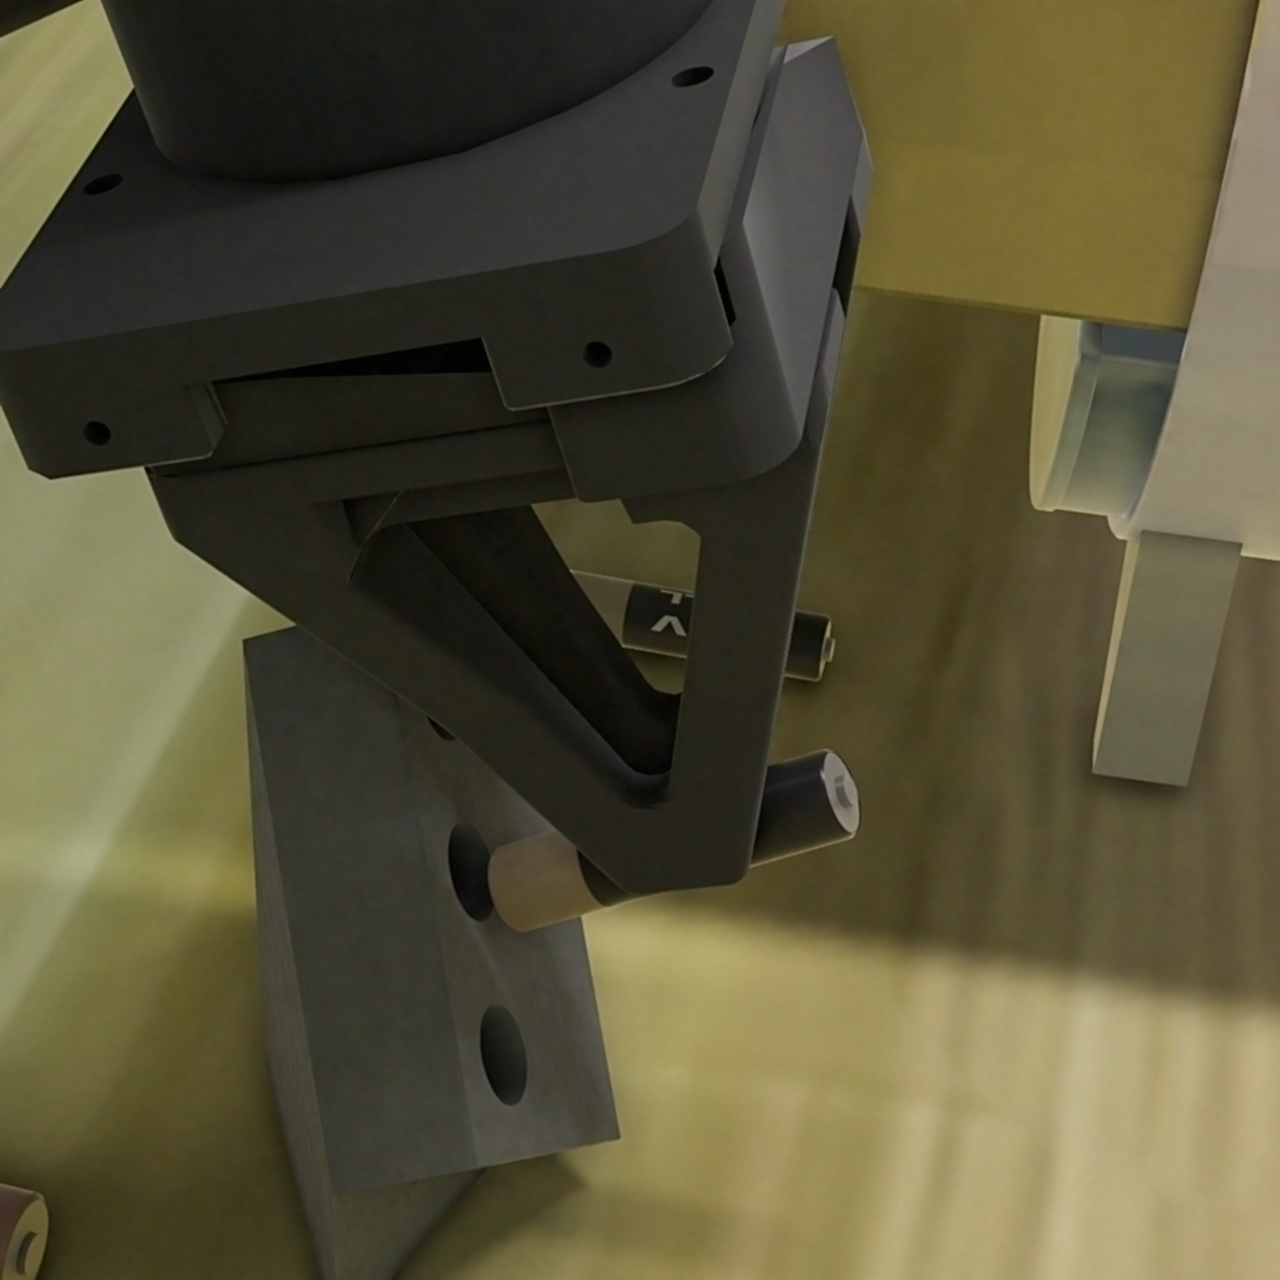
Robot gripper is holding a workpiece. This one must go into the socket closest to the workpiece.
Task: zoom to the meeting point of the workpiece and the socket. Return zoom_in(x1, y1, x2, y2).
zoom_in(410, 720, 700, 1010)
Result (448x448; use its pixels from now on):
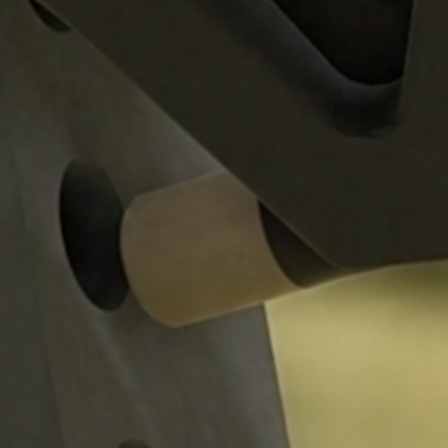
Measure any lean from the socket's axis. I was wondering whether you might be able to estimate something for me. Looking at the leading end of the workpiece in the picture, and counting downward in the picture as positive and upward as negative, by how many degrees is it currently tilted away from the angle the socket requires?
+3.6°
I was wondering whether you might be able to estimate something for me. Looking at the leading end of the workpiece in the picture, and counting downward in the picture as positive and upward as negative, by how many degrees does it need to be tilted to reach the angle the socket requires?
-3.6°
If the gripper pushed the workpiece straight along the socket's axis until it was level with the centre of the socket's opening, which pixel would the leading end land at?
x=114, y=271
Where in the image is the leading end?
x=152, y=262
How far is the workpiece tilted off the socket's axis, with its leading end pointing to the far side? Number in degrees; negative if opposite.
2.4
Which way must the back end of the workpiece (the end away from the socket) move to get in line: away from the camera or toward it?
Away from the camera
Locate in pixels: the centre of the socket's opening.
x=95, y=234
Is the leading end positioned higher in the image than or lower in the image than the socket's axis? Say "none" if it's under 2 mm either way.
Lower
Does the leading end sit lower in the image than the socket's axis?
Yes
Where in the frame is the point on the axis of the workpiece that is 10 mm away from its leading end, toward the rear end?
x=266, y=229
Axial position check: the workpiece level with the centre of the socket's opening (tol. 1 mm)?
No
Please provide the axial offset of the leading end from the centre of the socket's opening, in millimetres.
3.2 mm
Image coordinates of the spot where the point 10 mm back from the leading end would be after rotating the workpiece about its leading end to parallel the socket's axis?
x=270, y=237
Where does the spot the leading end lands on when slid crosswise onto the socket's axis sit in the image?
x=133, y=225
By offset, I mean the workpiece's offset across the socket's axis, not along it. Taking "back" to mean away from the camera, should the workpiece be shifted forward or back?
forward
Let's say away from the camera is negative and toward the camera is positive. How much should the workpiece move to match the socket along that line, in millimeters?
+1.9 mm
